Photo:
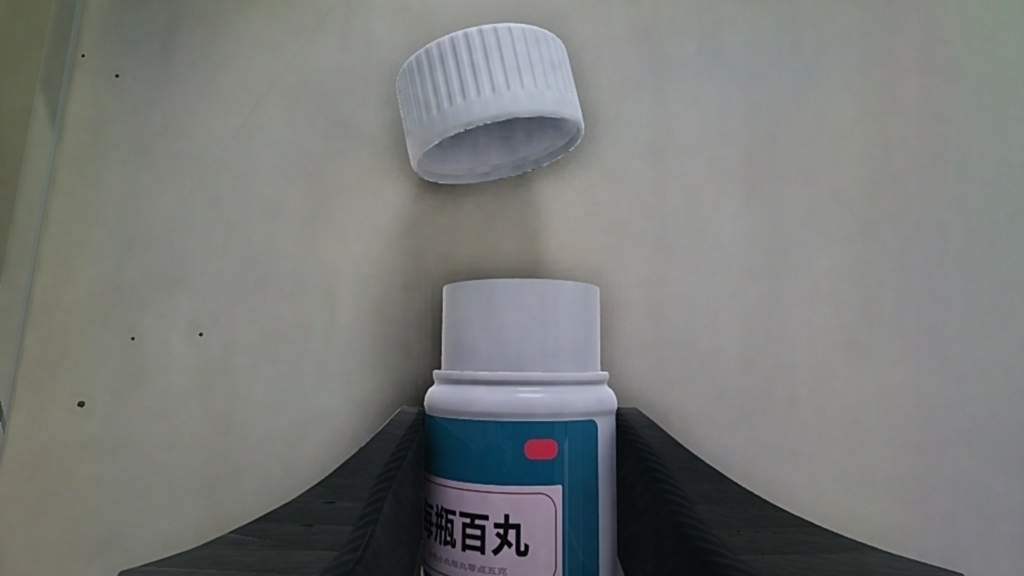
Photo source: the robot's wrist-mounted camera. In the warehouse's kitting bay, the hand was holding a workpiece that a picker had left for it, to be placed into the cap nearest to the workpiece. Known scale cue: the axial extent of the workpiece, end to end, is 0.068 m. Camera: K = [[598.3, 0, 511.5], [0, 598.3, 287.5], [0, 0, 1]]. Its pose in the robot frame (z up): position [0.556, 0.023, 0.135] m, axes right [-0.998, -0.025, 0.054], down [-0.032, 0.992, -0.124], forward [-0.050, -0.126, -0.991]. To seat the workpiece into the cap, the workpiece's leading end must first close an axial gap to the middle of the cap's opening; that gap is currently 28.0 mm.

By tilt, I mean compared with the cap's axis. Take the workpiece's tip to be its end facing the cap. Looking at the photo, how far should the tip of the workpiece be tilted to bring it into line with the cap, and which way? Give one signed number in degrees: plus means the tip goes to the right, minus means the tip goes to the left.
-12.7°
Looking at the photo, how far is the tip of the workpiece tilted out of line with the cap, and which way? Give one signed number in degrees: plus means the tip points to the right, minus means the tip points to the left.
12.7°
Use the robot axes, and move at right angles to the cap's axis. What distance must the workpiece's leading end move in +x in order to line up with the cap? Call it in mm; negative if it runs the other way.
-1.5
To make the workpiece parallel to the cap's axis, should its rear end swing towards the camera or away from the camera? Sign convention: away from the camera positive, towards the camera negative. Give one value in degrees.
1.4
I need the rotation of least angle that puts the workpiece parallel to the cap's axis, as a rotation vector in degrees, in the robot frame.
[0, 0, 13]
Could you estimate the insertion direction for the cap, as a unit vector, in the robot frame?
[0.24, -0.97, 0.00]
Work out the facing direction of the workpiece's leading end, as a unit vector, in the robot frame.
[0.02, -1.00, 0.00]
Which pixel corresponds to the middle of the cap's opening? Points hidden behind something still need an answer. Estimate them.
(499, 153)
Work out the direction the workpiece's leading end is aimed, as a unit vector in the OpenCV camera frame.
[0.01, -0.99, 0.13]
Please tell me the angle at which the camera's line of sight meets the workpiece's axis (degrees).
82.9
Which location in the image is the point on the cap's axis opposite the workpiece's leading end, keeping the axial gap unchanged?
(528, 287)
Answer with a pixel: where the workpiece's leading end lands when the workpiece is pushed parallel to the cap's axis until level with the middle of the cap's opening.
(491, 154)
